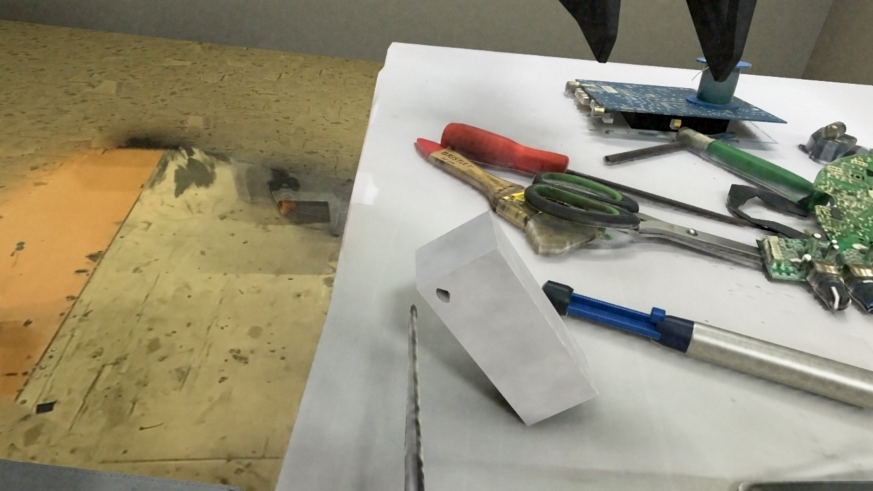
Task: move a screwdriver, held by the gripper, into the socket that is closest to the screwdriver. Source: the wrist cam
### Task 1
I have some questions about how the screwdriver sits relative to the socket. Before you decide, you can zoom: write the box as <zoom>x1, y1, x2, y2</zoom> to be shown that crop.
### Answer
<zoom>360, 250, 470, 360</zoom>
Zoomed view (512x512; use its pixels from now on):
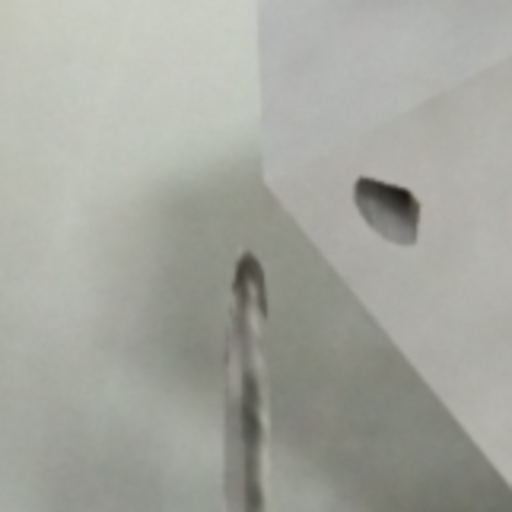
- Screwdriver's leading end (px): (249, 258)
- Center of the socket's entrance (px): (390, 209)
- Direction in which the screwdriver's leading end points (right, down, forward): [-0.03, -0.51, 0.86]
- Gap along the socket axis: 10.2 mm
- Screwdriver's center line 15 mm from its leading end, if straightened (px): (254, 394)
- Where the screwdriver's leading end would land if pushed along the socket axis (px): (247, 174)
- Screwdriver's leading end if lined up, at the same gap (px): (398, 293)

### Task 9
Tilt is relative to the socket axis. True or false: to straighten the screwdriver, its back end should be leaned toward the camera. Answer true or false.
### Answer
false

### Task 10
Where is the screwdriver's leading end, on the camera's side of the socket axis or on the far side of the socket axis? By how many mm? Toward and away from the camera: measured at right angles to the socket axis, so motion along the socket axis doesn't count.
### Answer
4.3 mm to the camera's side

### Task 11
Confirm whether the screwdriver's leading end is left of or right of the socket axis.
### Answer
Left

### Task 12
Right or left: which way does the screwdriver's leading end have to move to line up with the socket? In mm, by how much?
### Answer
10.9 mm right

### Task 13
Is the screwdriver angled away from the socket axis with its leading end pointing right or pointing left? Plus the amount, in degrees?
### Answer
1 degree right
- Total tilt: 3 degrees
